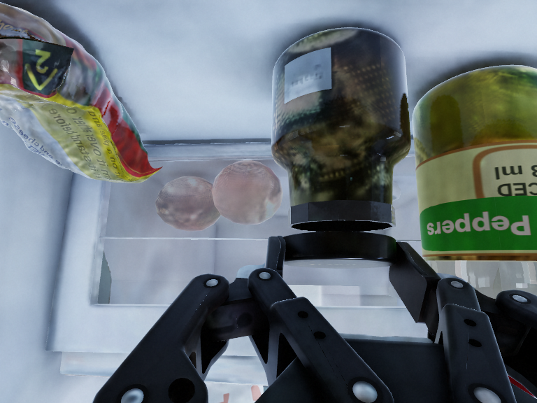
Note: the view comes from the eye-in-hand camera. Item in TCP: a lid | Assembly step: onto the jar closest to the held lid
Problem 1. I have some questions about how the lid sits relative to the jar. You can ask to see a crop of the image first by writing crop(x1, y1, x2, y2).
crop(240, 110, 480, 350)
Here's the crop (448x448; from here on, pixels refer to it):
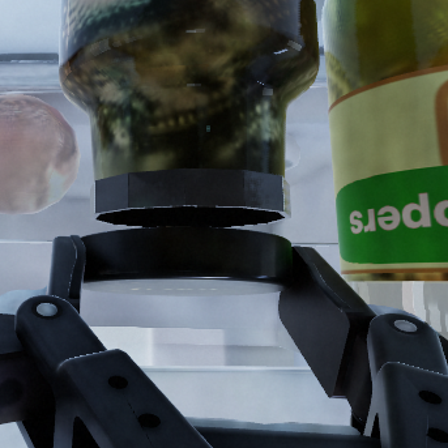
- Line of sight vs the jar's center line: 83.5°
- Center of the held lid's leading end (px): (177, 245)
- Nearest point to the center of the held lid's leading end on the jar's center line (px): (187, 243)
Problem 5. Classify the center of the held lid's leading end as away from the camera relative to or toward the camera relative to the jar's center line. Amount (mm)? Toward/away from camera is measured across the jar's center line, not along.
Hard to tell from this view: probably between 3 mm away and 16 mm away. I'd look again from closer, or from another side.
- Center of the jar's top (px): (187, 218)
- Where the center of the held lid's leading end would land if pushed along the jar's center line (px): (176, 221)
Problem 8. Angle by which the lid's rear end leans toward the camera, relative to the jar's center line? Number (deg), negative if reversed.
4.4
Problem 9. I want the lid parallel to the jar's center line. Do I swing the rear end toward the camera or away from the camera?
Away
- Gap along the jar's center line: 7 mm
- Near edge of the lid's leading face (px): (175, 225)
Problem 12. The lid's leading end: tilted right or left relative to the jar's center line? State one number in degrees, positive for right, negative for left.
-0.4
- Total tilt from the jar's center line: 4.4°
